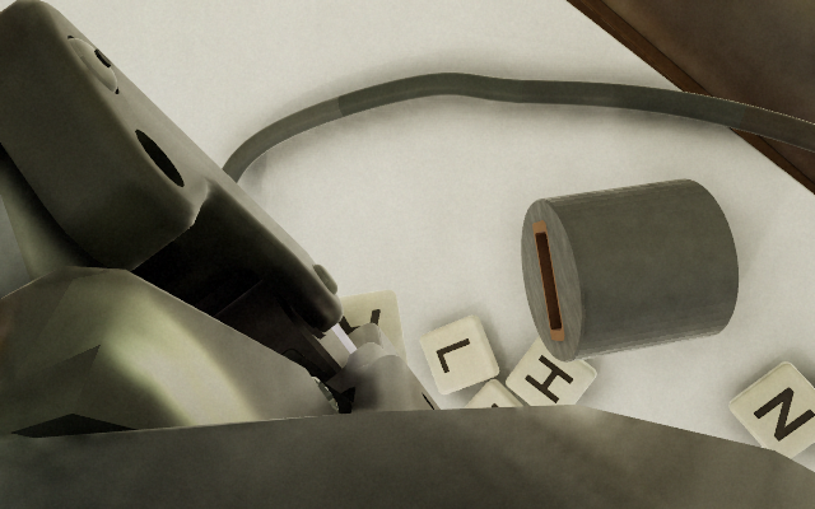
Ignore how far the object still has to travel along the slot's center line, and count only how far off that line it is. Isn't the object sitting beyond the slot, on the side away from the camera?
Yes
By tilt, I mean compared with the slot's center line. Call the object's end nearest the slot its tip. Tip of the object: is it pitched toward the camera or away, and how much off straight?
Away, 14°
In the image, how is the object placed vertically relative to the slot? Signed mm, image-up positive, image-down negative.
-5.9 mm
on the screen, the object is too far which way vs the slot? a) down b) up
a
